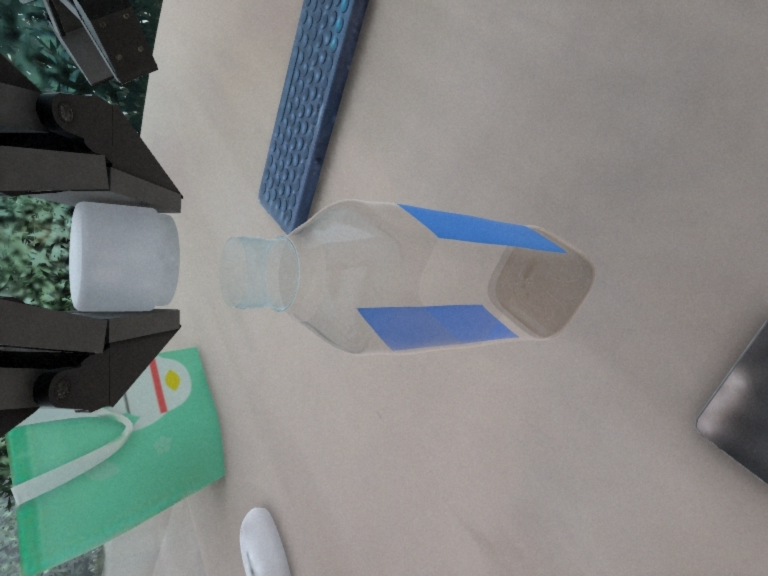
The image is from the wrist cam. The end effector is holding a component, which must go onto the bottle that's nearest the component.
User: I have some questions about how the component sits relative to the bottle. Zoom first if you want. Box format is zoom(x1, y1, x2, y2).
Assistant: zoom(50, 110, 330, 390)
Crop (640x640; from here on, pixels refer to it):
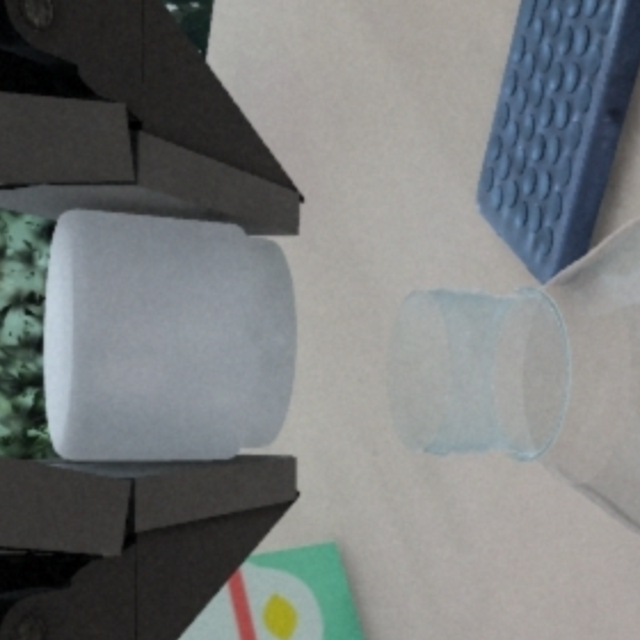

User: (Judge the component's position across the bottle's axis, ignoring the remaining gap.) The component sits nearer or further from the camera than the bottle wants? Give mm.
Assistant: Nearer, 2.0 mm.
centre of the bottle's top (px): (429, 371)
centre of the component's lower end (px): (266, 343)
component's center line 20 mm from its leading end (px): (99, 335)
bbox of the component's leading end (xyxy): [240, 239, 297, 447]
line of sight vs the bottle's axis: 67.6°
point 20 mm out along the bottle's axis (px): (294, 367)
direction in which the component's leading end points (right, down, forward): [0.77, 0.01, 0.64]
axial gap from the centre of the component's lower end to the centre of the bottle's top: 24.4 mm
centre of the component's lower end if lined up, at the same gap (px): (262, 367)
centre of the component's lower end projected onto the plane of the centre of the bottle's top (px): (435, 350)
